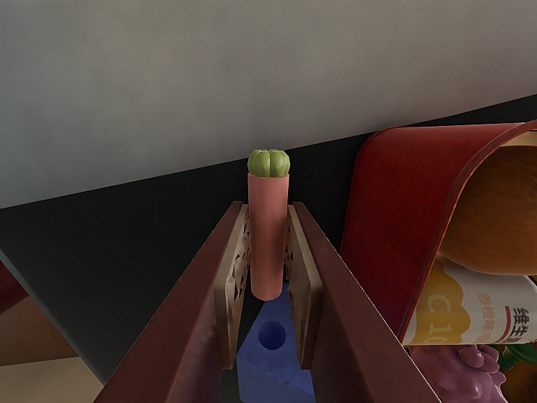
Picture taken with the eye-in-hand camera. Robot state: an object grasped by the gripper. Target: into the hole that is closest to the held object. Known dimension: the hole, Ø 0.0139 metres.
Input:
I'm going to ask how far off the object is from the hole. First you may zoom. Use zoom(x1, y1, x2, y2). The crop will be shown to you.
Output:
zoom(110, 133, 380, 403)
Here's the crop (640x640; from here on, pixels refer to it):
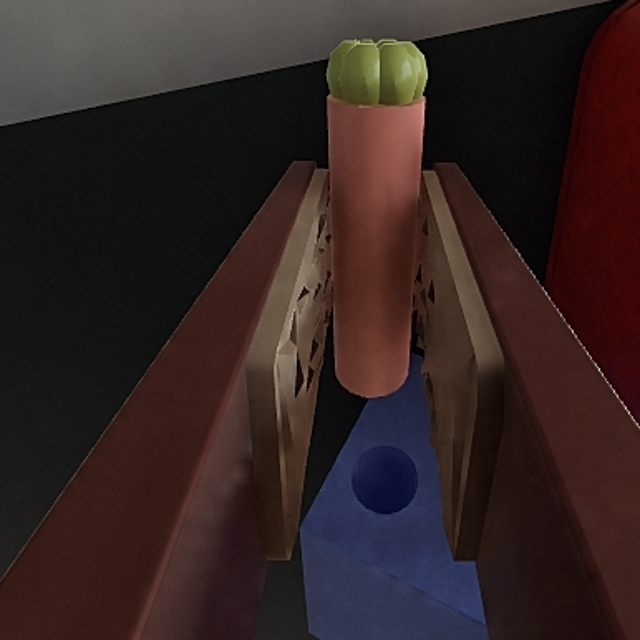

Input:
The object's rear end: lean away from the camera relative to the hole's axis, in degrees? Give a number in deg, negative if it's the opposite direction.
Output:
0

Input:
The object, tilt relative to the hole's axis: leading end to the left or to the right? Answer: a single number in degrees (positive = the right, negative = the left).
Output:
-1

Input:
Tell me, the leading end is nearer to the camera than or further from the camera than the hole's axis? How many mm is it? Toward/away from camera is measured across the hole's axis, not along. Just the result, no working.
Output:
nearer, 5.0 mm

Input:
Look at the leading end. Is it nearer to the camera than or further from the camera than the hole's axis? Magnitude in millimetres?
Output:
nearer, 5.0 mm

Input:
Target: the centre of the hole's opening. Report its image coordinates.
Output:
(384, 477)

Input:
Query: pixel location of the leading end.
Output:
(371, 373)

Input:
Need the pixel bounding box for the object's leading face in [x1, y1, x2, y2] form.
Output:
[335, 346, 408, 404]

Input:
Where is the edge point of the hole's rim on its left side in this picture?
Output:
(351, 476)

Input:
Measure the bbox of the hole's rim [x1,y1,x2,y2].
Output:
[351, 445, 418, 514]

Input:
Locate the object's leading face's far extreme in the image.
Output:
(372, 346)

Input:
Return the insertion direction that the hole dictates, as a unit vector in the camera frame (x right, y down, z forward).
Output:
[0.00, 0.94, 0.35]

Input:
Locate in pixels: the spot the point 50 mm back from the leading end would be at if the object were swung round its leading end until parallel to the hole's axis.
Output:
(372, 82)

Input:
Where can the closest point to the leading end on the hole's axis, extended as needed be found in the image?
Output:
(386, 351)

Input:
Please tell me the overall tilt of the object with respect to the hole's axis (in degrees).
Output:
1 degree
